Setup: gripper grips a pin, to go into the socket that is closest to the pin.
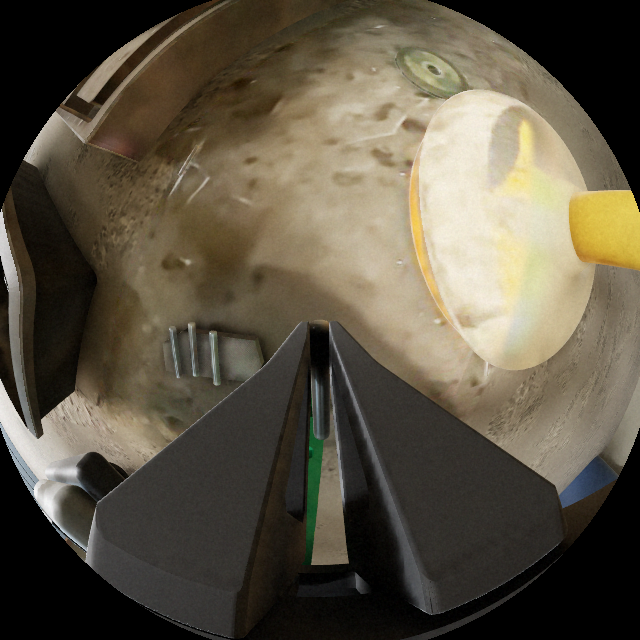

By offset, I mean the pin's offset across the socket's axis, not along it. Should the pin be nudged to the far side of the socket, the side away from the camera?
Yes
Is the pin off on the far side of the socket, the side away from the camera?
No
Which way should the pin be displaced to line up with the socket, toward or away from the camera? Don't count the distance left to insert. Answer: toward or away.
away
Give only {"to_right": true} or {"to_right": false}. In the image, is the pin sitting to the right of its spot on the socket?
{"to_right": true}
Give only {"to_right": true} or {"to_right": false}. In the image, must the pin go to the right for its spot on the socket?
{"to_right": false}
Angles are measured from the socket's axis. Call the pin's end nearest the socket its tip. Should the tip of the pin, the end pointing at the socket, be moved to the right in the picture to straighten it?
No
